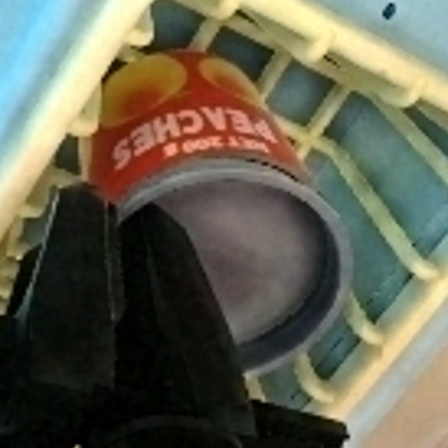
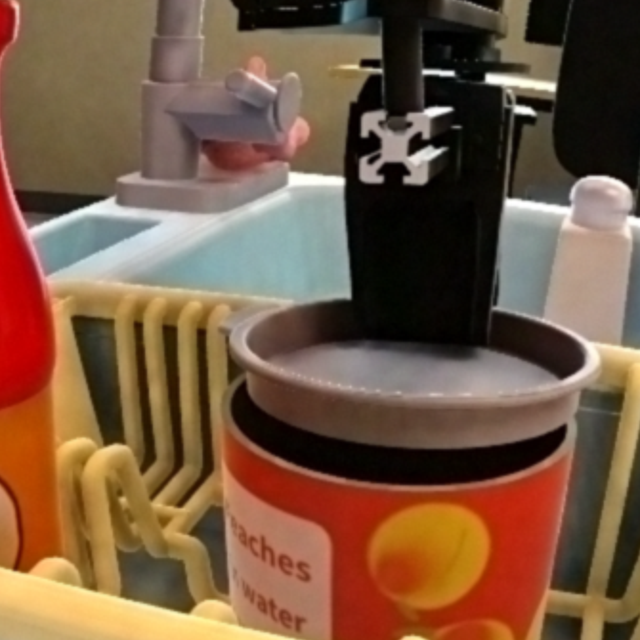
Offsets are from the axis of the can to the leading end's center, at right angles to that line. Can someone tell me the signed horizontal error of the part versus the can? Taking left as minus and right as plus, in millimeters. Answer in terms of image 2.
+2 mm

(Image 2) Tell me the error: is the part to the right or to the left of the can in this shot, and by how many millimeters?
To the right, 2 millimeters

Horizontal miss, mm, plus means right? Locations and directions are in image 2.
2 mm

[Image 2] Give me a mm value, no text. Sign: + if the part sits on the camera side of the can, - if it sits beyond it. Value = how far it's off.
-2

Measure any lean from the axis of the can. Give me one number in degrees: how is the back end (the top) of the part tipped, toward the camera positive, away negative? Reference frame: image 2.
-4°

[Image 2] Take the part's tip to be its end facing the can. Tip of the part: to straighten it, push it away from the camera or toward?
Away
